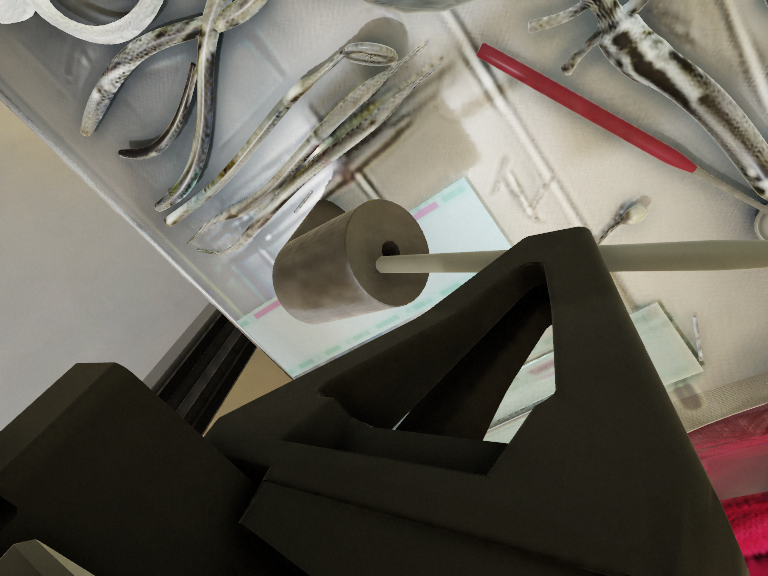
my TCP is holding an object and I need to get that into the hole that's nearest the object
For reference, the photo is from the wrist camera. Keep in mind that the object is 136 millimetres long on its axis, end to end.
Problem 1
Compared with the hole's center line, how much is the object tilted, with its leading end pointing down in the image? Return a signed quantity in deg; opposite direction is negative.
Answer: -11
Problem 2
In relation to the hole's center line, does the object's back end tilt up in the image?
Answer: No
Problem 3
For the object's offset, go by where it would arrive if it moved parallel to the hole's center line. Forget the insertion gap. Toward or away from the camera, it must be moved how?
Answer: Away from the camera
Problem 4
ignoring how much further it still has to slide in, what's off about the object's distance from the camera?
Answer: it's too close
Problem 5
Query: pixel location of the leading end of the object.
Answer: (381, 264)
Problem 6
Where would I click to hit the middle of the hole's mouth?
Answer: (391, 251)
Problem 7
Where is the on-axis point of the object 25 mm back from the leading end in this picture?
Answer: (439, 263)
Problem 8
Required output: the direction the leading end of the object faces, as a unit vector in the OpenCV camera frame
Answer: [-0.64, -0.02, 0.77]
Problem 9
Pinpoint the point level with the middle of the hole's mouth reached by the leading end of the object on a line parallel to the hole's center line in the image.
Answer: (377, 266)
